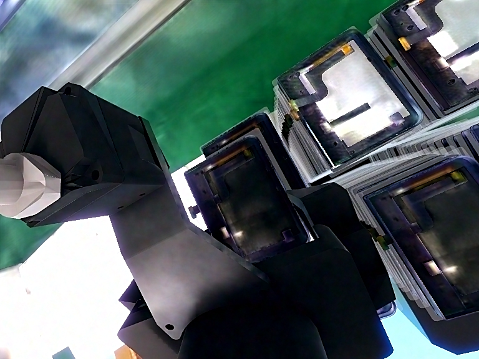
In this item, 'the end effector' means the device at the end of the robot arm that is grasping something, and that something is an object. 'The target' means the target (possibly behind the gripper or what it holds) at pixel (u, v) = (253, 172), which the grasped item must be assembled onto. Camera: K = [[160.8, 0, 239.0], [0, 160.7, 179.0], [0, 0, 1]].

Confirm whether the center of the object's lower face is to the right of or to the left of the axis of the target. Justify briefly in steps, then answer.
Leading end at [243, 203], target at [253, 172]
Gap along the axis ≈ 18.3 mm
Pushed straight on, it lands at [247, 202]
Its miss has a component of 5.9 px to the left
Scale that way ≈ 0.84 px/mm
Offset = 5.9 / 0.84 = 7.0 mm
So: Left

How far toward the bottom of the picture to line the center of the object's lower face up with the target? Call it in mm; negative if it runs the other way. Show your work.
Leading end at [243, 203], target at [253, 172]
Gap along the axis ≈ 18.3 mm
Pushed straight on, it lands at [247, 202]
Its miss has a component of 29.5 px toward the bottom of the picture
Scale that way ≈ 0.86 px/mm
Offset = 29.5 / 0.86 = 34.3 mm
So: -34.3

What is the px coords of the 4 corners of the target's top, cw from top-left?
[200, 147], [264, 108], [317, 203], [241, 236]

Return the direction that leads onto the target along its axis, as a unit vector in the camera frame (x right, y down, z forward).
[0.25, 0.03, 0.97]

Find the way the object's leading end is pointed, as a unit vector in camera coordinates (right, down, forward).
[0.24, 0.03, 0.97]

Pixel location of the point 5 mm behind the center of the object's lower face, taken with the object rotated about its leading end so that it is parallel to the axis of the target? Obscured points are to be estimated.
[242, 204]
